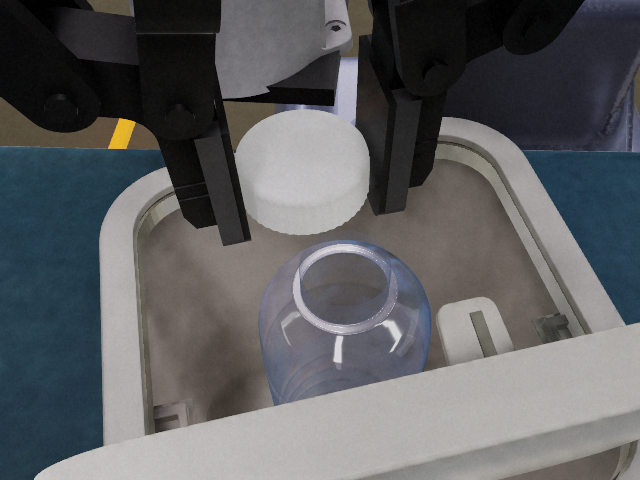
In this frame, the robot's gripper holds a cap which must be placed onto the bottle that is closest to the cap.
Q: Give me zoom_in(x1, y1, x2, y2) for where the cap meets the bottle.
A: zoom_in(230, 70, 550, 390)
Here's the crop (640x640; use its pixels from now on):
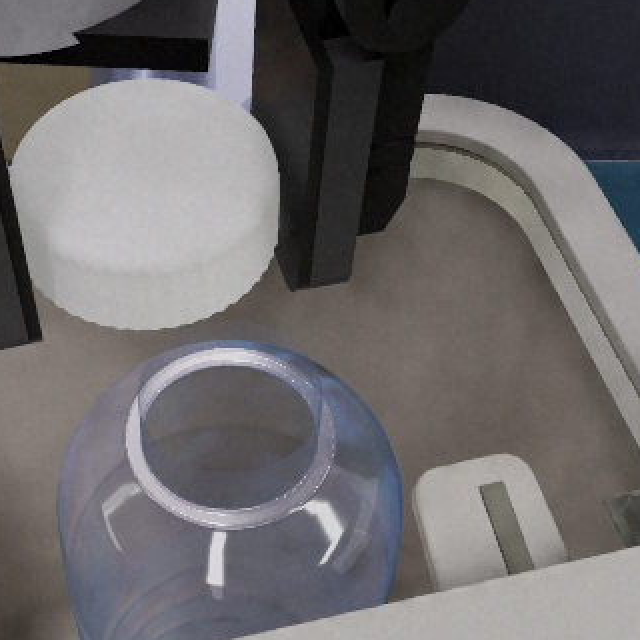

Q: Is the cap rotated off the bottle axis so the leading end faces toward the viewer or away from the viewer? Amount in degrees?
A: Toward, 0.4°
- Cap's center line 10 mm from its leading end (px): [143, 170]
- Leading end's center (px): [147, 228]
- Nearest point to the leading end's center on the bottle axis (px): [229, 253]

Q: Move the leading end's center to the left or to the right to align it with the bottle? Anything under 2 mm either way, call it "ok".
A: Right

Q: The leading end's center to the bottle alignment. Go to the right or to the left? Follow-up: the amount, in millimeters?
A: Right, 9.7 mm
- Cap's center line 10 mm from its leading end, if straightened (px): [143, 170]

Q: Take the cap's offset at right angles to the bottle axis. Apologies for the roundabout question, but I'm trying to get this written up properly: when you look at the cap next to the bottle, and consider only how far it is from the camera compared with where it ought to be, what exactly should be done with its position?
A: Move it closer to the camera

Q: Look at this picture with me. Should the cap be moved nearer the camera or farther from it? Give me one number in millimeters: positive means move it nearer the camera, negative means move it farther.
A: +4.5 mm
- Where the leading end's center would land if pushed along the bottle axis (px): [161, 408]
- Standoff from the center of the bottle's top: 39.0 mm
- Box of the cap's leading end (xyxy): [17, 138, 277, 331]
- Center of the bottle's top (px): [229, 431]
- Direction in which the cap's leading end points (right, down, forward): [0.03, 0.61, 0.79]
